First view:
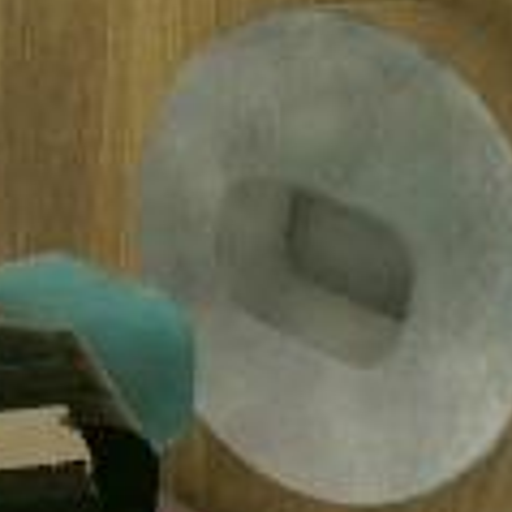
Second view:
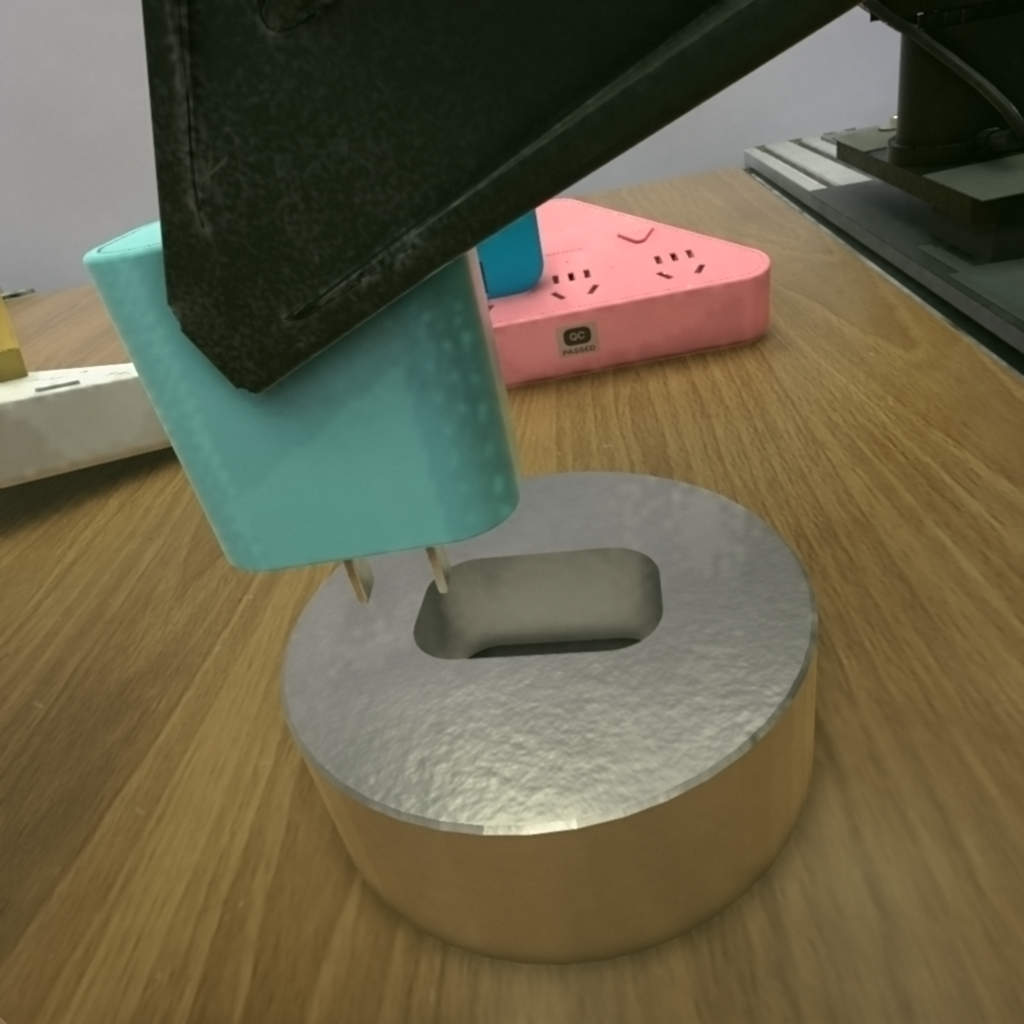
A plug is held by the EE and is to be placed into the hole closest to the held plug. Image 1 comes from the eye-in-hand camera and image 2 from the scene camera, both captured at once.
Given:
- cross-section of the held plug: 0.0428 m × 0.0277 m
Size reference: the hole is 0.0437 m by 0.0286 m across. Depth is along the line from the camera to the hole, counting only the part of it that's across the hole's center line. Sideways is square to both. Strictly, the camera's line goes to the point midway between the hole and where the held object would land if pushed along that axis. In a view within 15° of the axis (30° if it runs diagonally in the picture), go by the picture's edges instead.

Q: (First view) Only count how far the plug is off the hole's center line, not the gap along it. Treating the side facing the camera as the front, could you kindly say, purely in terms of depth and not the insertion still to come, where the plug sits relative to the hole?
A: Behind it

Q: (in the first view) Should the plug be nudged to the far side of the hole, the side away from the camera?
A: No

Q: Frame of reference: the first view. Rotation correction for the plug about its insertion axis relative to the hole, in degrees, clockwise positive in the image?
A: +5.6

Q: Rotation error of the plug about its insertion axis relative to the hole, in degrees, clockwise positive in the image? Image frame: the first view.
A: -5.6
